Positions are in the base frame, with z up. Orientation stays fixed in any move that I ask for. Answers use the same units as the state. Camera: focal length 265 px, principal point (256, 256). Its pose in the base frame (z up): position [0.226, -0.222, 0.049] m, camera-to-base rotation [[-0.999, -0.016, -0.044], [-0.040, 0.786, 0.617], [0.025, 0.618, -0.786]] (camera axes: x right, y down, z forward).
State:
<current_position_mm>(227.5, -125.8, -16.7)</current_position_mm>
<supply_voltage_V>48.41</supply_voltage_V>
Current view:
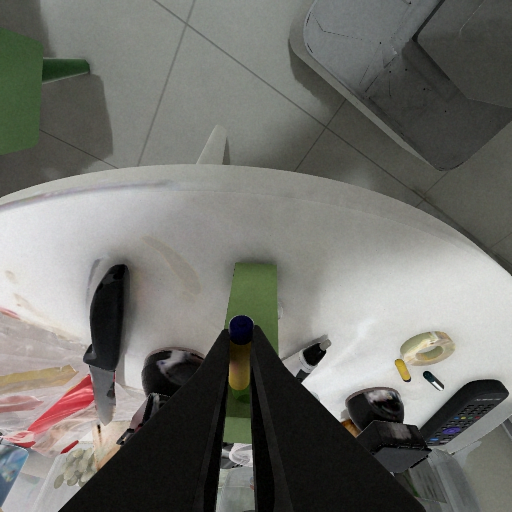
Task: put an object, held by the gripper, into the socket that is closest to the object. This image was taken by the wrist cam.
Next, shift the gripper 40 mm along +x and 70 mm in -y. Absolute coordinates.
(267.5, -195.8, -16.7)
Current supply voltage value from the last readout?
48.41 V
